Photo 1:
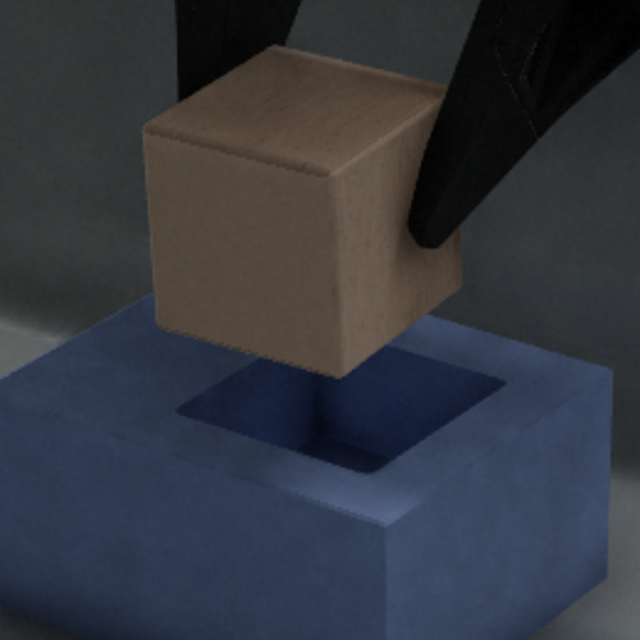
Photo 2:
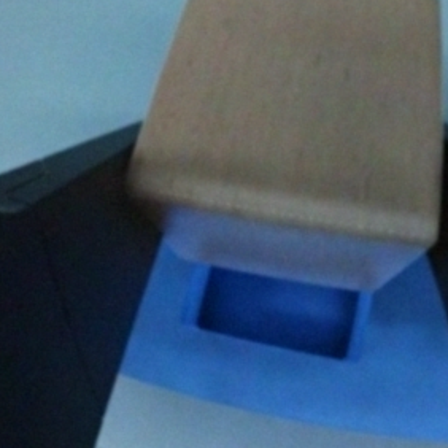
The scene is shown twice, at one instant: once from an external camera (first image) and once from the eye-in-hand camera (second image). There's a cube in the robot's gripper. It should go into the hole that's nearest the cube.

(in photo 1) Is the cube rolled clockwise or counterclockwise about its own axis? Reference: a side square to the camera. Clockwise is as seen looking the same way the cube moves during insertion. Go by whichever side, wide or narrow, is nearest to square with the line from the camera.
clockwise
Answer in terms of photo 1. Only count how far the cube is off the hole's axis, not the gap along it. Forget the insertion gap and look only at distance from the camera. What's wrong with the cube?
Too close to the camera.
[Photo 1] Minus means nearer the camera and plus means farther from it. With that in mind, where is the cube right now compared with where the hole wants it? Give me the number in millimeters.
-11.8 mm
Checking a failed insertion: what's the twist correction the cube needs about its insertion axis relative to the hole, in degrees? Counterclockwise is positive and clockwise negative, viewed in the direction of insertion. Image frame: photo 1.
-2°
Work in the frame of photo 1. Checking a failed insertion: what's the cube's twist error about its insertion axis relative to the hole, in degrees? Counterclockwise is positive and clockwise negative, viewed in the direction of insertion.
2°
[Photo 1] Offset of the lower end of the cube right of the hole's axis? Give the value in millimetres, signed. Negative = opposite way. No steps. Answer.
-6.1
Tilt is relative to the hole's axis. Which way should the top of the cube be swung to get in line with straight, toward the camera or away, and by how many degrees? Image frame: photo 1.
Away from the camera, 2°
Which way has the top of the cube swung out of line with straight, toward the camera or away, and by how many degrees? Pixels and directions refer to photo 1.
Toward the camera, 2°
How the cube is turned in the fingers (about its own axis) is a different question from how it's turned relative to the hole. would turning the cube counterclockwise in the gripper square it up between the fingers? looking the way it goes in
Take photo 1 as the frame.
yes
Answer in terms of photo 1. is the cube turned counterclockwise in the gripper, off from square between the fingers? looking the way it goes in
no
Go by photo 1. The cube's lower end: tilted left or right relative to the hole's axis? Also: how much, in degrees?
2° right
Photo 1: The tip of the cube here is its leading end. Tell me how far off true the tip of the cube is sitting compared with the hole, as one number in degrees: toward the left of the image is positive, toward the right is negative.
-2°
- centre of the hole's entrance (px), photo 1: [341, 396]
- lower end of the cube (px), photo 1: [311, 309]
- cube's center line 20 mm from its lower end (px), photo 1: [306, 220]
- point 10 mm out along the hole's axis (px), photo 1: [341, 353]
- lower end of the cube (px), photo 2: [293, 182]
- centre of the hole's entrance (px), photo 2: [288, 256]
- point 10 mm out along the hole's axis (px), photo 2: [288, 250]
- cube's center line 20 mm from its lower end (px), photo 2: [296, 146]
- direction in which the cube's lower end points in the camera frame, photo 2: [0.05, 0.44, 0.90]
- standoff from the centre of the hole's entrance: 25.7 mm
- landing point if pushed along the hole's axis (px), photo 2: [291, 210]
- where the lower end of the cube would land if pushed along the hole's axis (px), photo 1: [312, 422]
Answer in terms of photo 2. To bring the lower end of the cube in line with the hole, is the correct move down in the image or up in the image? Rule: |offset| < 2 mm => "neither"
down
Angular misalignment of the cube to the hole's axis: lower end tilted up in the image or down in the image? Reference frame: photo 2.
down
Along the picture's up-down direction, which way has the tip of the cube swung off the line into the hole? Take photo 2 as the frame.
Downward
